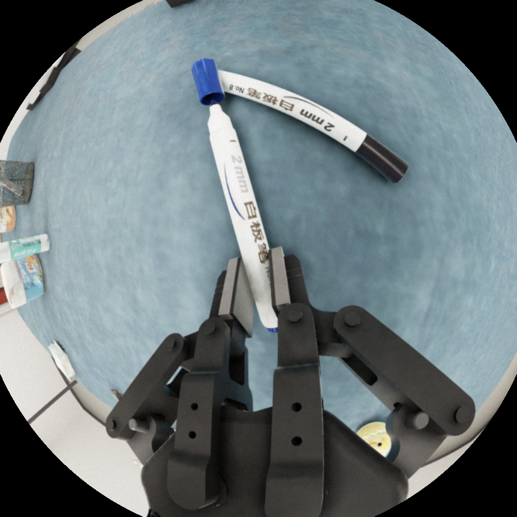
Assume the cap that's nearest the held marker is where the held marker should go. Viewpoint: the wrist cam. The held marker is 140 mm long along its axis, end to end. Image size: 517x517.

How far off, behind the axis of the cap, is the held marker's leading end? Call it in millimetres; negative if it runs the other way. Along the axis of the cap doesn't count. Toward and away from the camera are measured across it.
2
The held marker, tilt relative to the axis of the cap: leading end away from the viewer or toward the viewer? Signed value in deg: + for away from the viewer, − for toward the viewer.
6
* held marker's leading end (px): [213, 100]
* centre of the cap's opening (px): [212, 99]
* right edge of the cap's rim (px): [223, 96]
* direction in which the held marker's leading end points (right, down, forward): [-0.27, -0.95, -0.16]
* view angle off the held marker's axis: 51°
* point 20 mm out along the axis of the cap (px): [219, 125]
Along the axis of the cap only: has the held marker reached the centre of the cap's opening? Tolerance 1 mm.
yes
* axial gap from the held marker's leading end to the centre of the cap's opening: 0 mm
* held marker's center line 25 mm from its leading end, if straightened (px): [222, 134]
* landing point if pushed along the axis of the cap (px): [213, 100]
